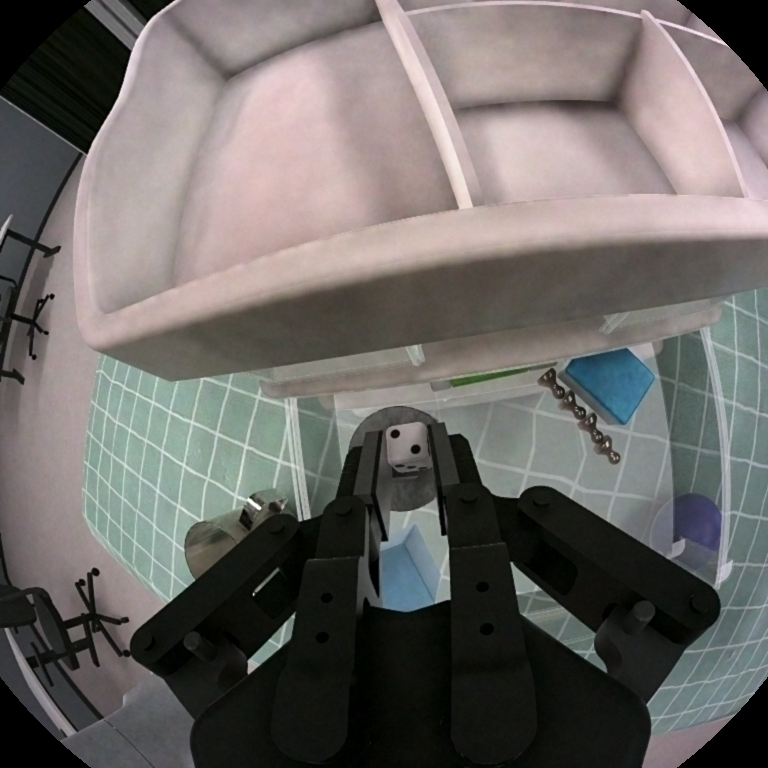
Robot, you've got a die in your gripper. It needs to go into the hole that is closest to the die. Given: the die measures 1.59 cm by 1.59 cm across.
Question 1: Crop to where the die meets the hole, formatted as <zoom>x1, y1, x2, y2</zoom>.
<zoom>340, 350, 500, 510</zoom>
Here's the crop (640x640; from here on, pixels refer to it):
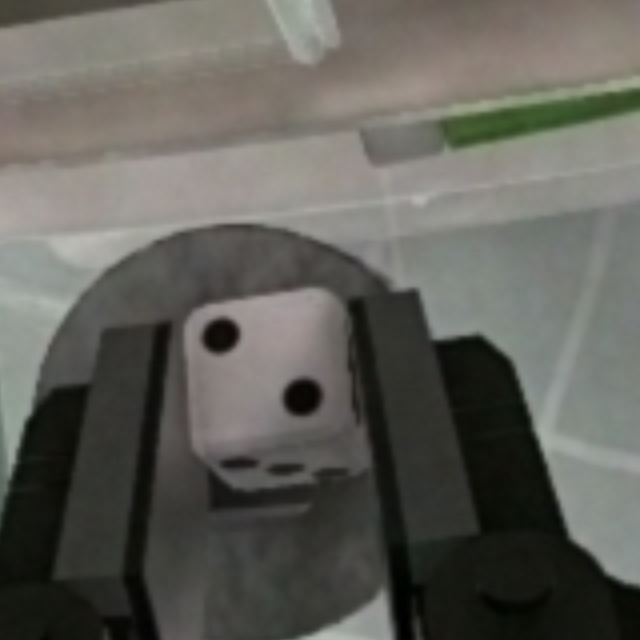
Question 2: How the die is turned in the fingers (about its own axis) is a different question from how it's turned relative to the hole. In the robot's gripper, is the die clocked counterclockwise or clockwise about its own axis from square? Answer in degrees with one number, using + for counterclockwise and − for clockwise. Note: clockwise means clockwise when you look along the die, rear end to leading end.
-1.4
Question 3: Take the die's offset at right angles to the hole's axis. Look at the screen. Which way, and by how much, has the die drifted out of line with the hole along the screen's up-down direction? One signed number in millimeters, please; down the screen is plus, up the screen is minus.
-3 mm
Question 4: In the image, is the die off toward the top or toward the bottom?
Top
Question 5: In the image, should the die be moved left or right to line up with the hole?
Left
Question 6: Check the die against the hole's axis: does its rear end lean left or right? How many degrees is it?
Left, 4.1 degrees
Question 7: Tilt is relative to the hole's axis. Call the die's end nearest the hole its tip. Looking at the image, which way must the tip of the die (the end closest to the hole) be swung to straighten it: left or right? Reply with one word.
left
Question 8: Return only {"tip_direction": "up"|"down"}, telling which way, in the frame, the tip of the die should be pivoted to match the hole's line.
{"tip_direction": "up"}
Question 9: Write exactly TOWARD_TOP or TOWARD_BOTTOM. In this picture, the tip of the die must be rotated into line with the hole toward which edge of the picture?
TOWARD_TOP
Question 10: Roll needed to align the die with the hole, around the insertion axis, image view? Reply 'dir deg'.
cw 3.0
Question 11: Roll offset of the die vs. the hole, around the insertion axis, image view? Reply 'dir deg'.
ccw 3.0
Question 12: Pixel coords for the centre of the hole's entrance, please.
(232, 438)
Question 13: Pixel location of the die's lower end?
(297, 416)
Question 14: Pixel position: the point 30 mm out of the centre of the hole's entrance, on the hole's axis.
(167, 465)
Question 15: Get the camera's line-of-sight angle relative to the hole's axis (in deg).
12.7 degrees
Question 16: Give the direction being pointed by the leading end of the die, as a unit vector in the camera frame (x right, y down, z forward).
[0.30, 0.48, 0.82]
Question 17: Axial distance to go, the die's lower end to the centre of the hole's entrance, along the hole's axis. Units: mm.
Hard to tell from nearly end-on: about 7 to 23 mm. A look from the side would settle it.
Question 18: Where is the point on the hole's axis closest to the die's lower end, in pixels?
(209, 448)
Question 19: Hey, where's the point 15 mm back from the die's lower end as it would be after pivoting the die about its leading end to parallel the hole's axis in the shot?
(272, 427)
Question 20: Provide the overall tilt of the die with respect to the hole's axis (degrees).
21.8 degrees
